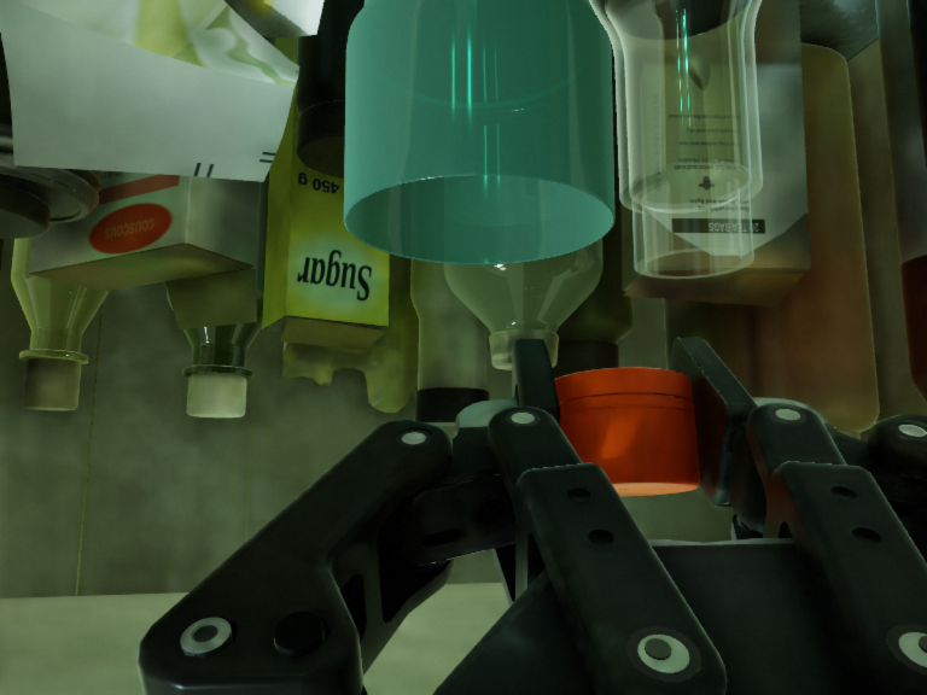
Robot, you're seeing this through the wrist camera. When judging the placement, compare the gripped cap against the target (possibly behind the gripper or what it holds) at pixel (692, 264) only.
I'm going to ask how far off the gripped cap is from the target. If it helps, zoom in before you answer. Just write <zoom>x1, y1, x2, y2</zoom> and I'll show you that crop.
<zoom>370, 110, 900, 640</zoom>
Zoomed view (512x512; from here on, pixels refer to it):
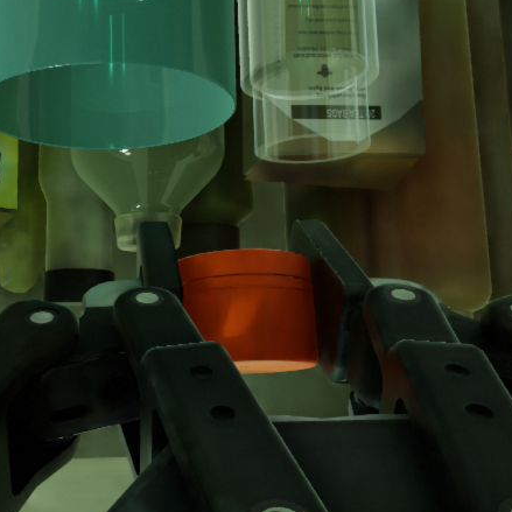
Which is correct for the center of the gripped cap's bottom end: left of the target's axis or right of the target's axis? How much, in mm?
Left, 17.6 mm
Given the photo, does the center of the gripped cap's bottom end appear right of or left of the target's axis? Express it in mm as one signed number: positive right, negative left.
-17.6
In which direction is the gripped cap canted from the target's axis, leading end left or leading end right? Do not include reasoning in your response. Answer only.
Left
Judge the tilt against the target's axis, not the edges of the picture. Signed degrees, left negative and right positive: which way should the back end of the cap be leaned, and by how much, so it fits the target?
-3°
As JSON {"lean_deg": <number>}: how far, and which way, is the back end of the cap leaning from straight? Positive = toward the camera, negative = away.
{"lean_deg": 7}
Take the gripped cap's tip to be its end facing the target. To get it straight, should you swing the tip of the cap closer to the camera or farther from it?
closer
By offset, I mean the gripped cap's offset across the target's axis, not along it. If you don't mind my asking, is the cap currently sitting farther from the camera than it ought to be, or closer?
closer
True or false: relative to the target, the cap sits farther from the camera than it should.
False
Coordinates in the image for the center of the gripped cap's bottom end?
(236,266)
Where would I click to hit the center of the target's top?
(311,149)
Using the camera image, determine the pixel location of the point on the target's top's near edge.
(313,133)
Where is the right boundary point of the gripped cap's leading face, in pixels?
(309,261)
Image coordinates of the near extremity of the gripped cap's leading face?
(231,248)
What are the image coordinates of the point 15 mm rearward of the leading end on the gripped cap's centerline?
(241,333)
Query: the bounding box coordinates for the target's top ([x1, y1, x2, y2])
[255, 133, 369, 163]
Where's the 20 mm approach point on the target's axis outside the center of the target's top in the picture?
(315,233)
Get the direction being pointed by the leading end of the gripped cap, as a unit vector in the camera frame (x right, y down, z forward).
[-0.01, -0.96, 0.28]
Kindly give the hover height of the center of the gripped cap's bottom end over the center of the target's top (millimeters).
28.2 mm
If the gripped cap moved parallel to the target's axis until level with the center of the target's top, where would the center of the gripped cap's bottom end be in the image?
(232,145)
